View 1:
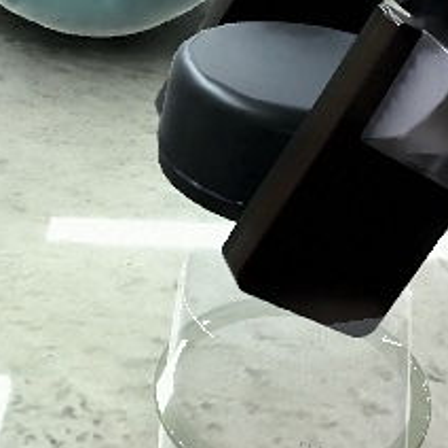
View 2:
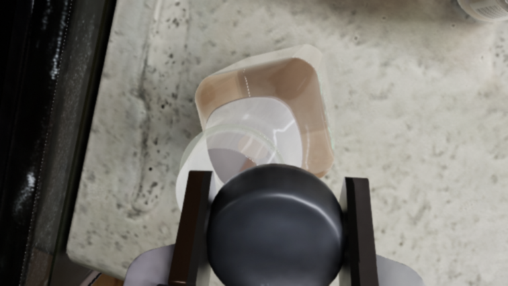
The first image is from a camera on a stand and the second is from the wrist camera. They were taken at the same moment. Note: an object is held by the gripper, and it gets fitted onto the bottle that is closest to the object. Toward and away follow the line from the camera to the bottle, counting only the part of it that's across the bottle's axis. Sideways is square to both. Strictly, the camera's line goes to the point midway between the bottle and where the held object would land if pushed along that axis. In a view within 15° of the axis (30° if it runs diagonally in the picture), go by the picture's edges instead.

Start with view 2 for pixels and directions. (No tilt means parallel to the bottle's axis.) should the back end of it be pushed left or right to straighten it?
left

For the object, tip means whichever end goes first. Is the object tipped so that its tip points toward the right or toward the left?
Its tip points toward the left.

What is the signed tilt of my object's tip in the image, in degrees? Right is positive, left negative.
-8°

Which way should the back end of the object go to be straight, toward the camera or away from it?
Toward the camera, by 6°.

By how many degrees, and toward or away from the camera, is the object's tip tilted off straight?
6 degrees, toward the camera.

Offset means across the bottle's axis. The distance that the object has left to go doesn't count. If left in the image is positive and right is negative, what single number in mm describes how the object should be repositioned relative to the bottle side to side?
+18.4 mm
